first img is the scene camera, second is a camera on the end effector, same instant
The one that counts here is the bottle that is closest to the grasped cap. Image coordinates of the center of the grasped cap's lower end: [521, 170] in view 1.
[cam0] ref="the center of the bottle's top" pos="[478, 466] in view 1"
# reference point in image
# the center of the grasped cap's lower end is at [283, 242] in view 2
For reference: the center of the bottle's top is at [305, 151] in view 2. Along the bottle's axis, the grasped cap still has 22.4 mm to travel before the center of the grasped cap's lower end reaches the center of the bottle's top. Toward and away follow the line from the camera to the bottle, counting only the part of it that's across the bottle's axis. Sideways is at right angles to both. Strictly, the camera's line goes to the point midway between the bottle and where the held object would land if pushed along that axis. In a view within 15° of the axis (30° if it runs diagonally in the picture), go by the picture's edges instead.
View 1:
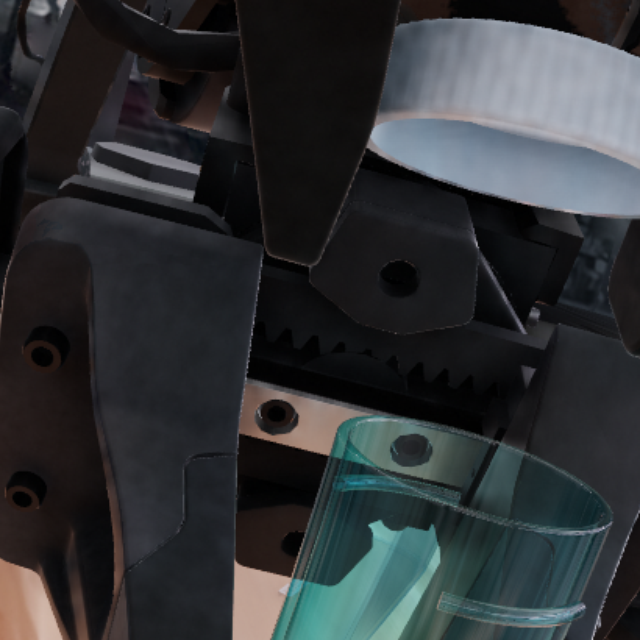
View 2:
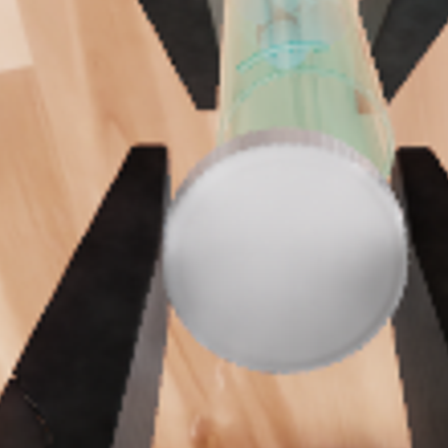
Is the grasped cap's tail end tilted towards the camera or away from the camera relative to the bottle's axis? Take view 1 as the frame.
Away
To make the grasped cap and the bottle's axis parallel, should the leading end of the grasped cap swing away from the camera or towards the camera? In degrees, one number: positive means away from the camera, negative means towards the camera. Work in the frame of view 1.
10
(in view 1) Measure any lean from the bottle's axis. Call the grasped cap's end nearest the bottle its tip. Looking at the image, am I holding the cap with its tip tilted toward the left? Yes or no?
No
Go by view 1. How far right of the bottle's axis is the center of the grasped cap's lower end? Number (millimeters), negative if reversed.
-3.5
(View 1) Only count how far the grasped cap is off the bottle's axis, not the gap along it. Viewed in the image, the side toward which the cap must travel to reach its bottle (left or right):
Right
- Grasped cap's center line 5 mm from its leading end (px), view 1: [533, 106]
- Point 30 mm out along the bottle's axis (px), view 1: [591, 87]
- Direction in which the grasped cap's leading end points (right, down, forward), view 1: [-0.24, 0.97, 0.01]
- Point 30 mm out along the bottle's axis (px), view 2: [322, 277]
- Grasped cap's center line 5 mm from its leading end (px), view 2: [285, 258]
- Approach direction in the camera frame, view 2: [-0.07, -0.45, 0.89]
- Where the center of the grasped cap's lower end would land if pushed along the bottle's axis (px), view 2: [276, 153]
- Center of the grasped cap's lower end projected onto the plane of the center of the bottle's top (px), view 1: [434, 456]
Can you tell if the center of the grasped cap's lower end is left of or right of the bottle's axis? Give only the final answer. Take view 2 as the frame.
Left
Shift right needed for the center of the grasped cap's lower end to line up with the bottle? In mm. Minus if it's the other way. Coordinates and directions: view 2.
3.7
